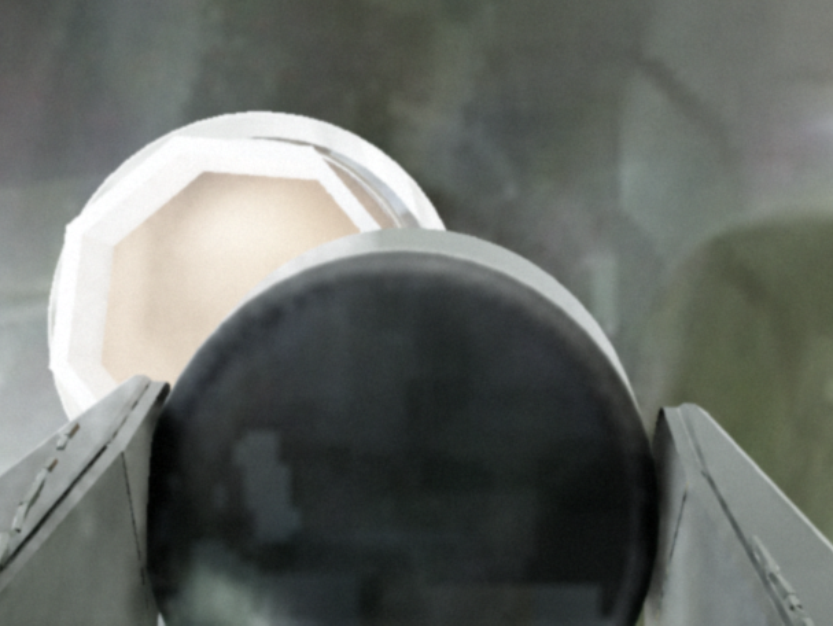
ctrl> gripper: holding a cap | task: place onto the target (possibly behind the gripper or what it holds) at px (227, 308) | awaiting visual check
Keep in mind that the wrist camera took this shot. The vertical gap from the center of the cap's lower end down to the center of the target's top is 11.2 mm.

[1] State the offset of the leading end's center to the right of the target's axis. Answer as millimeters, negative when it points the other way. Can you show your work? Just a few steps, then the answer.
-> Leading end at (408, 462), target at (227, 308)
Gap along the axis ≈ 11.2 mm
Pushed straight on, it lands at (411, 456)
Its miss has a component of 186.6 px right
Scale that way ≈ 11.78 px/mm
Offset = 186.6 / 11.78 = 15.8 mm
Answer: 15.8
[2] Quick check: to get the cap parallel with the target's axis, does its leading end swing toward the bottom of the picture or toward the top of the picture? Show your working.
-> Leading end at (408, 462)
10 mm back along its center line: (403, 489)
If it were straight, that would be at (405, 468)
The difference has a component of 21.0 px toward the bottom of the picture
At about 14.04 px/mm, that's 21.0 / 14.04 = 1.5 mm
Its back end leans asin(1.5 / 10) = 9° that way, so its leading end points toward the top of the picture
Answer: Down
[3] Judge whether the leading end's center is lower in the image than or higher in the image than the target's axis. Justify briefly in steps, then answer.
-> Leading end at (408, 462), target at (227, 308)
Gap along the axis ≈ 11.2 mm
Pushed straight on, it lands at (411, 456)
Its miss has a component of 147.6 px toward the bottom of the picture
Scale that way ≈ 12.05 px/mm
Offset = 147.6 / 12.05 = 12.2 mm
Answer: Lower
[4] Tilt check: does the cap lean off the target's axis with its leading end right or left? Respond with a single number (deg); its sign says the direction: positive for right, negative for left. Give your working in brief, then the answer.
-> Leading end at (408, 462)
10 mm back along its center line: (403, 489)
If it were straight, that would be at (405, 468)
The difference has a component of 1.9 px left
At about 13.59 px/mm, that's 1.9 / 13.59 = 0.1 mm
Its back end leans asin(0.1 / 10) = 1° that way, so its leading end points right
Answer: 1
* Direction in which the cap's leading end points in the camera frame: [0.01, 0.05, 1.00]
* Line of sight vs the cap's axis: 11°
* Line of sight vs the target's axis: 7°
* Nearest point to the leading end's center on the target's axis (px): (211, 303)
